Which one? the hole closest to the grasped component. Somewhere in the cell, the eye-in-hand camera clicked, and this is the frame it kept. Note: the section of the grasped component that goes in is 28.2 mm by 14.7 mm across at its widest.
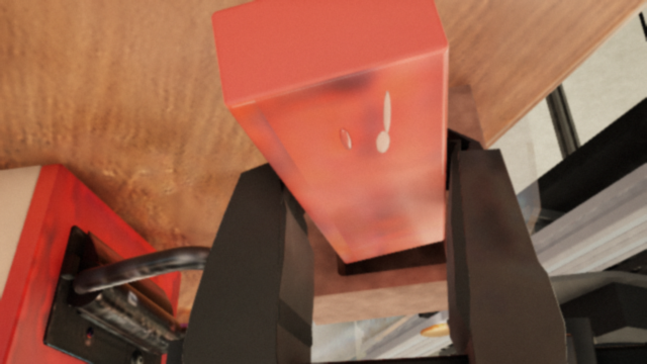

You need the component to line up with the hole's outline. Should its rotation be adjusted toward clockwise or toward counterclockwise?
It should be adjusted toward clockwise.
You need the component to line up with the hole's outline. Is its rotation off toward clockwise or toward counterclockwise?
It's off toward counterclockwise.
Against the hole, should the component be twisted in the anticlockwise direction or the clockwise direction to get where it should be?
clockwise
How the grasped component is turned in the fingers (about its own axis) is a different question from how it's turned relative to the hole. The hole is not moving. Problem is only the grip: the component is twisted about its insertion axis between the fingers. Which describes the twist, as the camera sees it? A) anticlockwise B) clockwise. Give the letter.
A
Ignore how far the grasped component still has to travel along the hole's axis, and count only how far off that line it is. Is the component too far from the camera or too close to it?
Too far from the camera, by 1.7 mm.
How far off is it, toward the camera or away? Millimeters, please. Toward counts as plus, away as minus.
-1.7 mm
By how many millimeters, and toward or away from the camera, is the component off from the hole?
1.7 mm away from the camera.
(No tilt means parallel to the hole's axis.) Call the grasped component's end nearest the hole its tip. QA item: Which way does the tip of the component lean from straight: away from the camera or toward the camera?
The tip leans 11° away from the camera.
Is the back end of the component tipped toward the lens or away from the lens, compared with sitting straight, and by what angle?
Toward the lens, 11°
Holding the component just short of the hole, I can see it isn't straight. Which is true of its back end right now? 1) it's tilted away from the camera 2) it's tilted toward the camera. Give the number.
2
